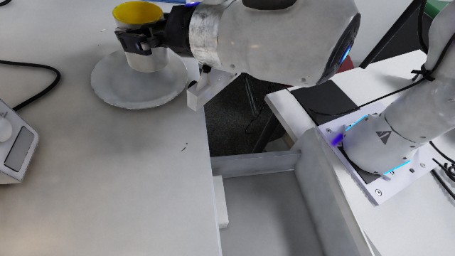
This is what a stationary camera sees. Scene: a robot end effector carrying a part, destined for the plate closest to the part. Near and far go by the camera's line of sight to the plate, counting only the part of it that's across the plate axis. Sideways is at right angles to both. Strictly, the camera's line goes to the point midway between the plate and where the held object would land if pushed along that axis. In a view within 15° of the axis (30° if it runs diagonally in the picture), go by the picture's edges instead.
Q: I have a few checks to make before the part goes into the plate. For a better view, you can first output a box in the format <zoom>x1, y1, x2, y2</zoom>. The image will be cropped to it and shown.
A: <zoom>50, 0, 270, 220</zoom>
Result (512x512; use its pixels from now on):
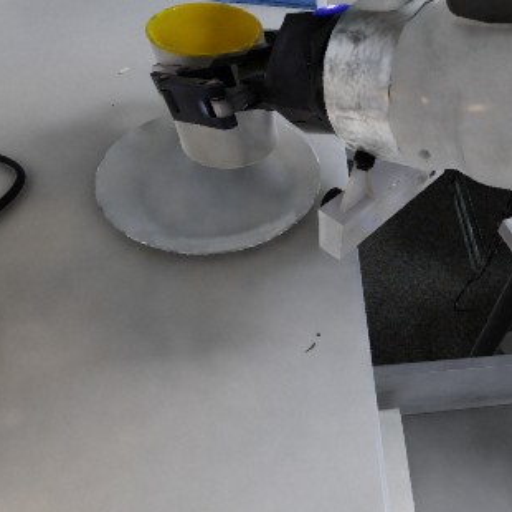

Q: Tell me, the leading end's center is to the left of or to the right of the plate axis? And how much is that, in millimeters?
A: Right, 20.1 mm

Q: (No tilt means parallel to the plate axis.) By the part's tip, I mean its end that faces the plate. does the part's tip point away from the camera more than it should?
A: no

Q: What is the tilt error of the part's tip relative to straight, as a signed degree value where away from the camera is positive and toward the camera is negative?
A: -2°

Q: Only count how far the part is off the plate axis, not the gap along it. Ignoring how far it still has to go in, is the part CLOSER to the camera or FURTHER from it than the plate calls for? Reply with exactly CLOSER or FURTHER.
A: FURTHER

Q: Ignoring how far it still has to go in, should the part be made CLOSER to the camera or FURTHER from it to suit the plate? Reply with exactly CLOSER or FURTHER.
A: CLOSER
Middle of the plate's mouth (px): (214, 171)
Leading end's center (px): (231, 139)
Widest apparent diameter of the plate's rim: 220 px
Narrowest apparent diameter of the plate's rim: 141 px
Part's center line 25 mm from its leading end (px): (225, 114)
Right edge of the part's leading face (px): (277, 134)
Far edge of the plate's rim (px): (201, 109)
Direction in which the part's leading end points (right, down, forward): [-0.11, 0.59, 0.80]
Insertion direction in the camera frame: [-0.14, 0.56, 0.82]
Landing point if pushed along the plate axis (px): (234, 154)
